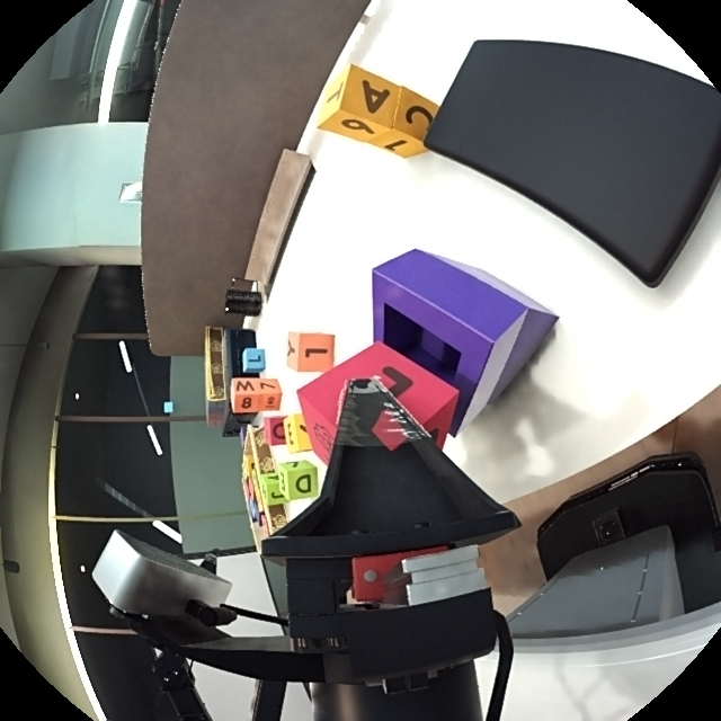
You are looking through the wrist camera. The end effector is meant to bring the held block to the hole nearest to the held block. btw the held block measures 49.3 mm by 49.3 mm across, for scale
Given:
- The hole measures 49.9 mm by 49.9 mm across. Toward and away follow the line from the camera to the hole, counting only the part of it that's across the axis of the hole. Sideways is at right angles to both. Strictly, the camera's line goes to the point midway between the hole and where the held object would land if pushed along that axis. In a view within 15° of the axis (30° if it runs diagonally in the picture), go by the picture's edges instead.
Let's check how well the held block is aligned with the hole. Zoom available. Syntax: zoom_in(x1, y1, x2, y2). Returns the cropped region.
zoom_in(310, 230, 570, 490)
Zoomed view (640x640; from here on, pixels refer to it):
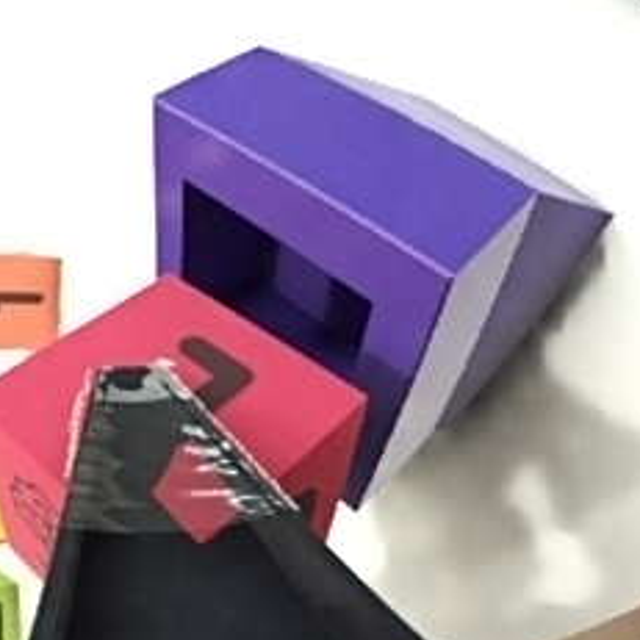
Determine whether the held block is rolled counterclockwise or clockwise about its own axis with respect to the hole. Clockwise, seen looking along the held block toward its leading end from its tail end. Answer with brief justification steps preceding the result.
Across its leading end, its midline runs from [168, 359] to [345, 483]
Matched to the hole, that would run from [168, 351] to [343, 490]
So it's rolled about 6° counterclockwise
Answer: counterclockwise
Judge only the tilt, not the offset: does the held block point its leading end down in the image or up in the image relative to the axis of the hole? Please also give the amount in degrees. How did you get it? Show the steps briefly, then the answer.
Leading end at [251, 417]
10 mm back along its center line: [218, 443]
If it were straight, that would be at [218, 445]
The difference has a component of 1.3 px up in the image
At about 4.95 px/mm, that's 1.3 / 4.95 = 0.3 mm
Its tail end leans asin(0.3 / 10) = 2° that way, so its leading end points down in the image
Answer: down, 2°
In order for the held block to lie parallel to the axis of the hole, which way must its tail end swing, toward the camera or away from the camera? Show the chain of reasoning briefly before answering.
If it were straight, the held block would be seen about 62° from end-on
It's seen about 57° from end-on
Its tail end leans 62 - 57 = 5° toward the camera, so its leading end points away from the camera
Answer: away
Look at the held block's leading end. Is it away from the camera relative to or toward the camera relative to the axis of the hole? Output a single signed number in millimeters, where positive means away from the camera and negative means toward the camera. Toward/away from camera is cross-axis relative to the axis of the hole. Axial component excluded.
-0.5
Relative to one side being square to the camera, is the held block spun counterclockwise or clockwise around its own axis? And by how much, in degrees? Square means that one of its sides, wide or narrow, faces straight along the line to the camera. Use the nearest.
counterclockwise, 28°
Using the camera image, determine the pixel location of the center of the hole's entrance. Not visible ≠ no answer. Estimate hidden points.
[260, 320]
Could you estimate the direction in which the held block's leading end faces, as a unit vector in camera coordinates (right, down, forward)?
[0.74, -0.46, 0.48]
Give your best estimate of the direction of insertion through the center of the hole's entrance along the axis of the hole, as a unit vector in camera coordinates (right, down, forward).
[0.75, -0.51, 0.42]
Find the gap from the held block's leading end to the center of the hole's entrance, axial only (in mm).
17.2 mm
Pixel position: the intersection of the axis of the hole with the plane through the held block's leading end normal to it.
[205, 362]
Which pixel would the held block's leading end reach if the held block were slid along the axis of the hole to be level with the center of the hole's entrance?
[304, 372]
